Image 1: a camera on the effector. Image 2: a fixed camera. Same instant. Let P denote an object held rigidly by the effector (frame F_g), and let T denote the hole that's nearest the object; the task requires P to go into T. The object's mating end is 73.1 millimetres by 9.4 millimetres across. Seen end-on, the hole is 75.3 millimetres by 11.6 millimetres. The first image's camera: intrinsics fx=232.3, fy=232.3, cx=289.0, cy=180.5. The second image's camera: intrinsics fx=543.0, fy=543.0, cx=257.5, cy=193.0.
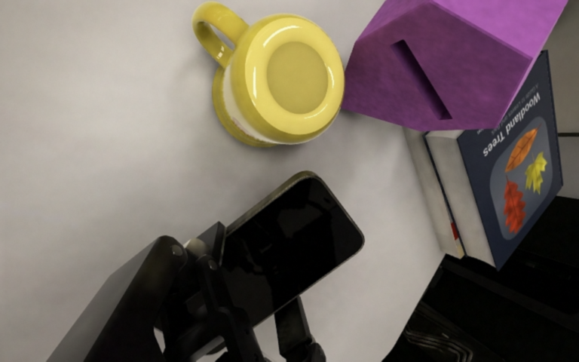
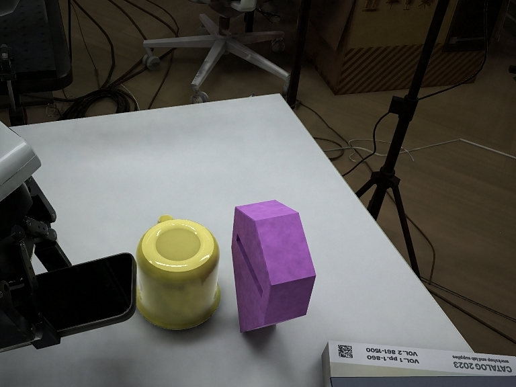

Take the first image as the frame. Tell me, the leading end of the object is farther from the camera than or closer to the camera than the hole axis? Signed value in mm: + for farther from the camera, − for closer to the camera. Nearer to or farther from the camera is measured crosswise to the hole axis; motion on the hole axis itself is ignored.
-4.9
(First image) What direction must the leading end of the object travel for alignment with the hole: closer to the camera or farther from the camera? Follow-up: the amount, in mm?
4.9 mm farther
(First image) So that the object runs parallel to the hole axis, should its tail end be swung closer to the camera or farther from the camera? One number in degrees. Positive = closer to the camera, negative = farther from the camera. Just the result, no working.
6.9
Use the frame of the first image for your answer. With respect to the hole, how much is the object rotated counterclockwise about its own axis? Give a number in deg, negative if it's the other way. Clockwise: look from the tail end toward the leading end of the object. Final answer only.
2.0
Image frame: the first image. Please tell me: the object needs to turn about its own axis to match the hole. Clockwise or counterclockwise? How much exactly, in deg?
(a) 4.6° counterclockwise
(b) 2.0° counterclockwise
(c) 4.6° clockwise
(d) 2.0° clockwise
d
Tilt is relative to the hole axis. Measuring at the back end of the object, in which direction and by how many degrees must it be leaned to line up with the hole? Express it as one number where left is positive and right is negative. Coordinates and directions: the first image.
-19.2°
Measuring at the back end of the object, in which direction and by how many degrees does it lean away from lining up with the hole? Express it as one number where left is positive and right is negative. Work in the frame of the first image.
+19.2°
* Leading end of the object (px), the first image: [342, 205]
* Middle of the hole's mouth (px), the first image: [423, 84]
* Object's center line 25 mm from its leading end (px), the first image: [311, 228]
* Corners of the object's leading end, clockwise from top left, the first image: [314, 170], [319, 174], [366, 238], [360, 231]
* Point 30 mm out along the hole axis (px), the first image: [401, 116]
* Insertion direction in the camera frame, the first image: [0.57, -0.81, 0.12]
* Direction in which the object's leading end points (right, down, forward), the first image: [0.79, -0.61, -0.08]
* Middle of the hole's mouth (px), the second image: [248, 264]
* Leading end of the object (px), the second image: [135, 282]
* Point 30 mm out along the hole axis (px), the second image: [218, 270]
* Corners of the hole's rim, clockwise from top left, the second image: [237, 232], [262, 290], [261, 298], [236, 240]
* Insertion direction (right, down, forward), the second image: [0.94, -0.16, 0.31]
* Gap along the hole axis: 107.8 mm
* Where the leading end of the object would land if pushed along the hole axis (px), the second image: [248, 259]
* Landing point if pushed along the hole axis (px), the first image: [425, 80]
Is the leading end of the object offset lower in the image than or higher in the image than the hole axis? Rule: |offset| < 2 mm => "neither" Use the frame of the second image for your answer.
Higher
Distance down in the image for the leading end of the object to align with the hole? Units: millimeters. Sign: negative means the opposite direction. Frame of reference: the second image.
4.9
